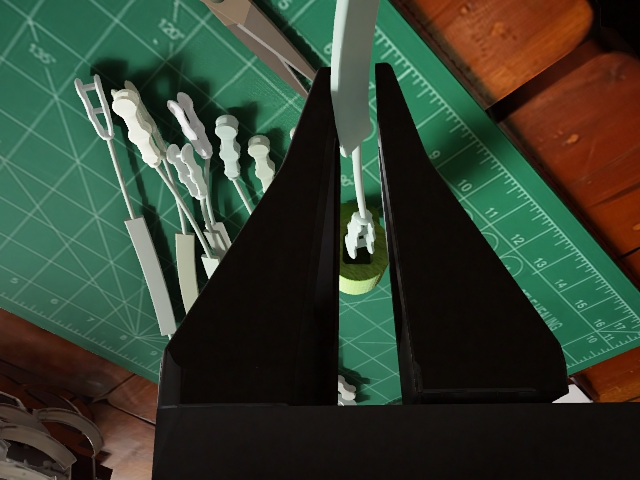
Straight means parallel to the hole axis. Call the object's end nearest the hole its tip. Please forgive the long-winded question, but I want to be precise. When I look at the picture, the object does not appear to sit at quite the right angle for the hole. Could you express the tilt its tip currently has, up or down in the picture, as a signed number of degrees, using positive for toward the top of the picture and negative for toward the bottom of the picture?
-8°
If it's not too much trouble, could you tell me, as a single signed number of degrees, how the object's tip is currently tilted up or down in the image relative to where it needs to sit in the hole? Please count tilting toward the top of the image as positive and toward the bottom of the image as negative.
-8°
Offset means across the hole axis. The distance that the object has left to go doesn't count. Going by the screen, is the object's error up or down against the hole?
The error is down on the screen.
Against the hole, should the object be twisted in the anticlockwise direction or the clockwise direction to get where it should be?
clockwise
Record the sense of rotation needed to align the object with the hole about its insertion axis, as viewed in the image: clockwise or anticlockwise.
clockwise
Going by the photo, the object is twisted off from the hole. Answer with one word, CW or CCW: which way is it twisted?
CCW
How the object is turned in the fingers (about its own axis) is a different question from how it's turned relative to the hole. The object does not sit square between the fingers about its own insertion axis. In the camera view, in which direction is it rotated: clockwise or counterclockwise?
Counterclockwise
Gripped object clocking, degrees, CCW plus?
+16°
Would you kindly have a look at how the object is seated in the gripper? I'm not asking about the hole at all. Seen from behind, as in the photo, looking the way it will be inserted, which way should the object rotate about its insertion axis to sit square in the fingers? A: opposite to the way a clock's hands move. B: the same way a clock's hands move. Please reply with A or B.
B
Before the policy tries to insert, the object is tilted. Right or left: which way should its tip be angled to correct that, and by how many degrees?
Right, 3 degrees
